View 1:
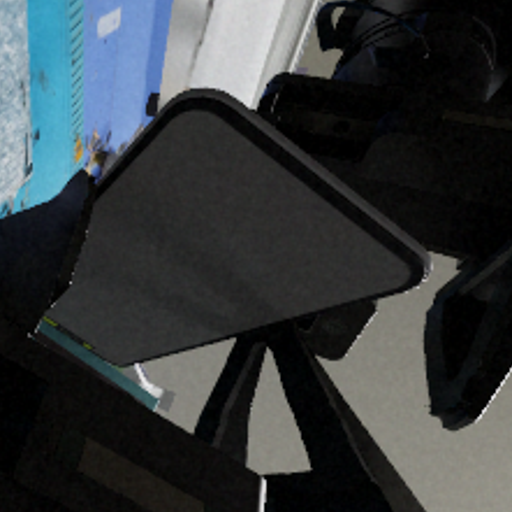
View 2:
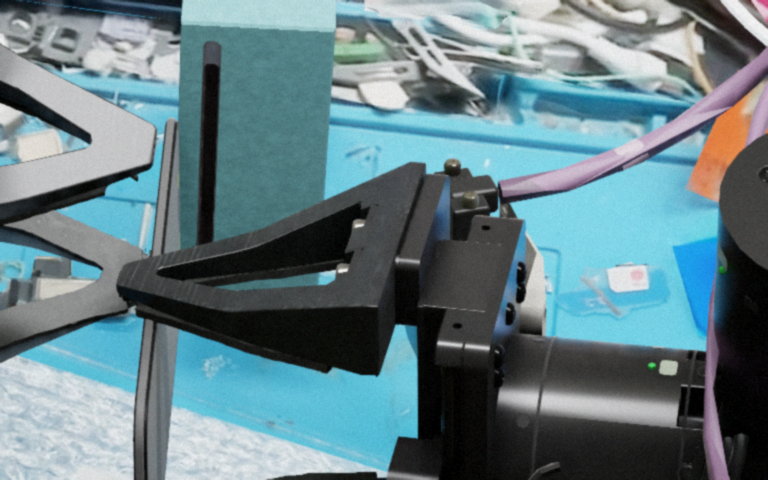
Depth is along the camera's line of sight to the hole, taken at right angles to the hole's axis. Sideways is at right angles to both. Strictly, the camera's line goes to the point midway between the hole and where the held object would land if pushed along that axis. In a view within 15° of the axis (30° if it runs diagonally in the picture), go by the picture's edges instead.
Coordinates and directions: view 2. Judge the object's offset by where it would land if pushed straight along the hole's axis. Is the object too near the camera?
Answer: No

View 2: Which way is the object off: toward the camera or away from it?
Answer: Away from the camera, 14 mm.

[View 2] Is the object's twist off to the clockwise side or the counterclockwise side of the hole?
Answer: counterclockwise

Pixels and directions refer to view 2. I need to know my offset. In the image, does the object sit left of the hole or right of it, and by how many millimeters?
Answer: Left of it, 9 mm
